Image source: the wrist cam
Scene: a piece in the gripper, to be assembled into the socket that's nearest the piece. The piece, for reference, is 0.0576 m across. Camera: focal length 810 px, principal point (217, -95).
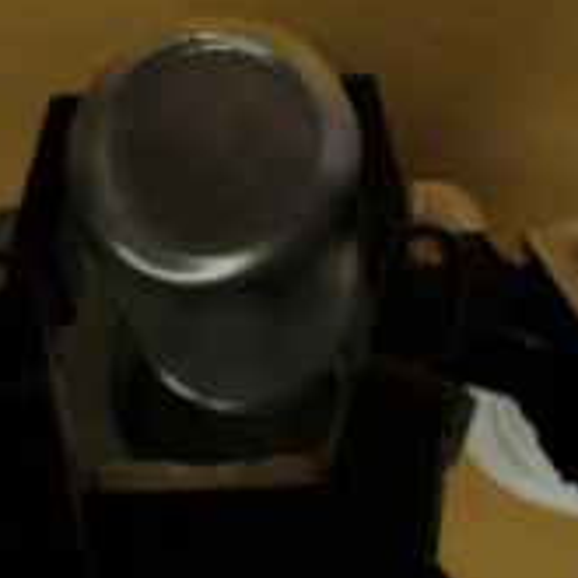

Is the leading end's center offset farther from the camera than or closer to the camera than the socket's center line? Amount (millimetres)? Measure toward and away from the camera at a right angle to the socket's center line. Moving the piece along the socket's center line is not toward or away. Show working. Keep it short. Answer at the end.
Leading end at (240, 281), socket at (223, 360)
Gap along the axis ≈ 14.3 mm
Pushed straight in, it lands at (245, 304)
Its miss has a component of 48.7 px farther from the camera
Scale that way ≈ 4.09 px/mm
Offset = 48.7 / 4.09 = 11.9 mm
=> farther, 11.9 mm
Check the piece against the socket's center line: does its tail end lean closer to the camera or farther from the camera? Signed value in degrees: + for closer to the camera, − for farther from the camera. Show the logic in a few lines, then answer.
Leading end at (240, 281)
50 mm back along its center line: (224, 205)
If it were straight, that would be at (220, 180)
The difference has a component of 24.8 px closer to the camera
At about 4.46 px/mm, that's 24.8 / 4.46 = 5.6 mm
Its tail end leans asin(5.6 / 50) = 6° that way, so its leading end points farther from the camera
=> 6
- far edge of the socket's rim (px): (199, 248)
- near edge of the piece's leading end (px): (272, 410)
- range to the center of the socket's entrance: 23.4 cm
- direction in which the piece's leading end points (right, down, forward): [0.09, 0.66, 0.75]
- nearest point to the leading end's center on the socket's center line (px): (217, 339)
